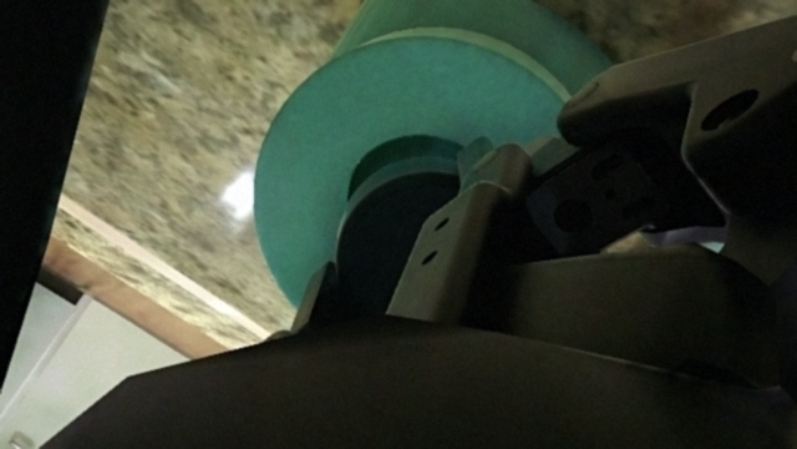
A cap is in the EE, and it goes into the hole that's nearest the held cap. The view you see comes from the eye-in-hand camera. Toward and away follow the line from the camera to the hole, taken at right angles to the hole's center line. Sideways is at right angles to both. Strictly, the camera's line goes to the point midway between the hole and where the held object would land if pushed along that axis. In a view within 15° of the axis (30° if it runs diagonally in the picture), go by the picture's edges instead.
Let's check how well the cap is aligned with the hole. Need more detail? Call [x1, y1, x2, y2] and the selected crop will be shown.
[240, 69, 620, 449]
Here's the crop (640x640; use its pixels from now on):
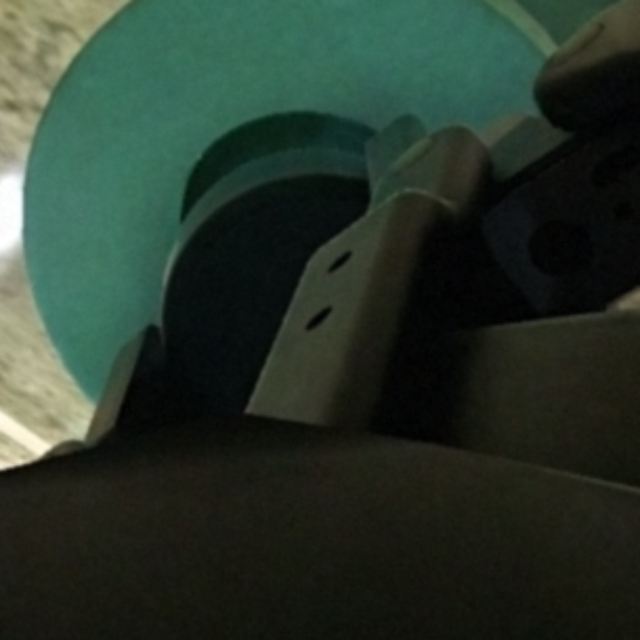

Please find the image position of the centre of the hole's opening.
x=306, y=254

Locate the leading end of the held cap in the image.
x=311, y=289

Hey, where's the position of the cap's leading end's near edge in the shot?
x=369, y=157

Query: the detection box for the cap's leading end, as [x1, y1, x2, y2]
[165, 148, 457, 420]

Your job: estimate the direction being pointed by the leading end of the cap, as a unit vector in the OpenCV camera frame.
[-0.02, -0.35, 0.94]

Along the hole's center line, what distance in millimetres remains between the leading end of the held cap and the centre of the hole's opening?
8.3 mm

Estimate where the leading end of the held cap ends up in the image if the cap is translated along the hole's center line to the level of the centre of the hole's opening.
x=320, y=269

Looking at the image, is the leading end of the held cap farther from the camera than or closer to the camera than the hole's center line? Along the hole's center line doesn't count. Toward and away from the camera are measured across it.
Farther

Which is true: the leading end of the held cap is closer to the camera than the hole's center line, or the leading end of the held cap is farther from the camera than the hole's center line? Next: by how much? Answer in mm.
Farther, 1.2 mm

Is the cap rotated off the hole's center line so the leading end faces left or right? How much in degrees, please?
Left, 11.2 degrees

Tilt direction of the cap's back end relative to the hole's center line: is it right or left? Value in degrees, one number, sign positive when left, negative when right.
-11.2
